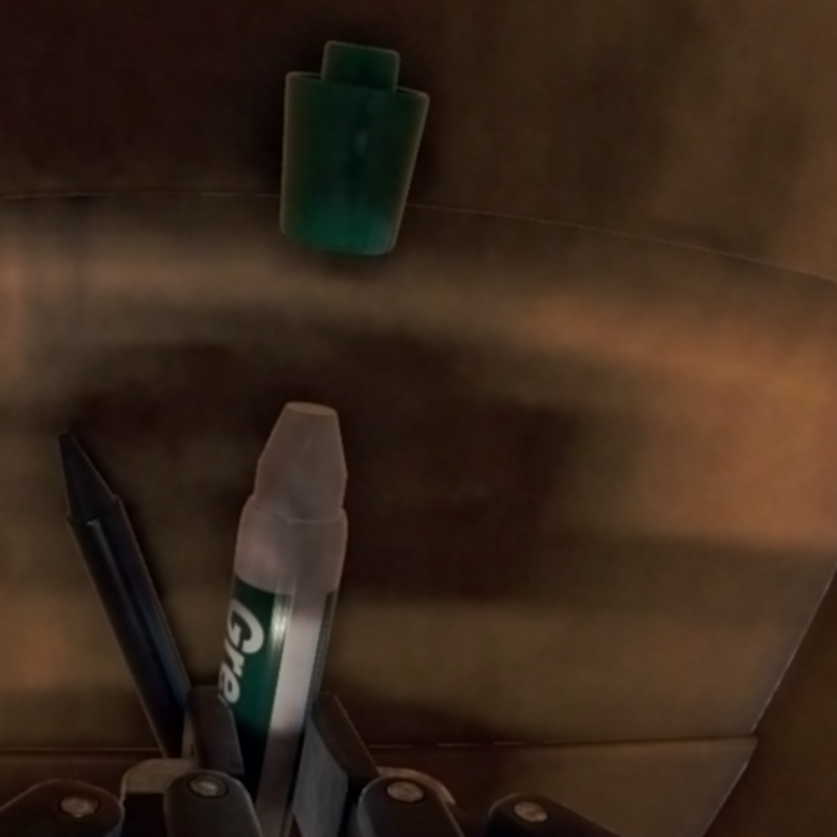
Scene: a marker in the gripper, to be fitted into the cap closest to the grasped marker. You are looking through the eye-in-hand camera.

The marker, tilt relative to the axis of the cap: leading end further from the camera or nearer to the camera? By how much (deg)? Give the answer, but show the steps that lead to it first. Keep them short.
Leading end at (311, 408)
50 mm back along its center line: (269, 683)
If it were straight, that would be at (268, 649)
The difference has a component of 38.0 px nearer to the camera
At about 3.51 px/mm, that's 38.0 / 3.51 = 10.8 mm
Its back end leans asin(10.8 / 50) = 12° that way, so its leading end points further from the camera
Final answer: Further, 12°
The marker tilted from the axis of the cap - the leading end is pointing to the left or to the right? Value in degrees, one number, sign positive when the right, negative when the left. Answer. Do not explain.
-1
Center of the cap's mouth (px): (337, 238)
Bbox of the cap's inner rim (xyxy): [285, 224, 387, 252]
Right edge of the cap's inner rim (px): (388, 247)
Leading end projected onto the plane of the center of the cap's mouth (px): (338, 234)
